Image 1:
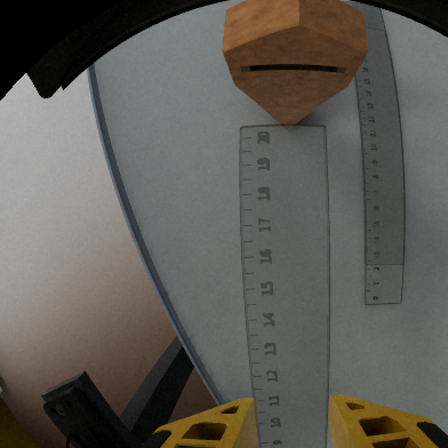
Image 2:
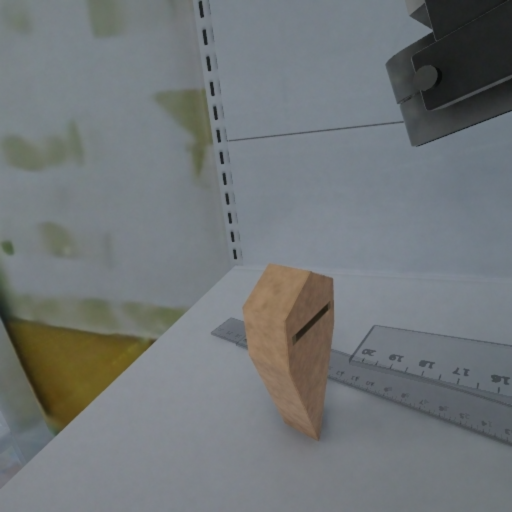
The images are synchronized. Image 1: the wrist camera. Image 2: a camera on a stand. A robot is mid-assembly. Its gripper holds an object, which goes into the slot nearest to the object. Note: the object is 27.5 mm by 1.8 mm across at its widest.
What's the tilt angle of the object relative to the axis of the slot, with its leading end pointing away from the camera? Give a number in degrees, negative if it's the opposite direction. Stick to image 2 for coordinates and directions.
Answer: 5
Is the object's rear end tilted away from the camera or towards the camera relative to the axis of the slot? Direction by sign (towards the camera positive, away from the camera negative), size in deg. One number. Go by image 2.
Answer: 5
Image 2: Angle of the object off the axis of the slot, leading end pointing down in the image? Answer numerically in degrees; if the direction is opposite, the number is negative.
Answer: 6
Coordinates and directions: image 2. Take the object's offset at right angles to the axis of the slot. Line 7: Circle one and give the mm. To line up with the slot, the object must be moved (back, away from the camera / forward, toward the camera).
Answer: Back, away from the camera, 2.8 mm
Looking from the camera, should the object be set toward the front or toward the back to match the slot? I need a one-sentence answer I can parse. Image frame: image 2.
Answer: It should be set toward the back.
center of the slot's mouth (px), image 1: x=294, y=67
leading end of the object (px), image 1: x=282, y=124
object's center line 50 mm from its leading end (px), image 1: x=286, y=271
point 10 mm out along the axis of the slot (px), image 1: x=294, y=89
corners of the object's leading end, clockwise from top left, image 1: x=239, y=126, x=325, y=124, x=324, y=126, x=240, y=128
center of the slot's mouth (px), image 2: x=313, y=321
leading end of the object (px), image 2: x=362, y=343
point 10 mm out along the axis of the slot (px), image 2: x=333, y=327
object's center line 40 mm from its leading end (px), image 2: x=482, y=366
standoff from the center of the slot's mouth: 24.4 mm
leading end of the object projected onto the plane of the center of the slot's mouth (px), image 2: x=308, y=326
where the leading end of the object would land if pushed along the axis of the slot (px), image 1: x=282, y=67
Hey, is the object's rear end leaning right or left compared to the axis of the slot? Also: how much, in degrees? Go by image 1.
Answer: 0°
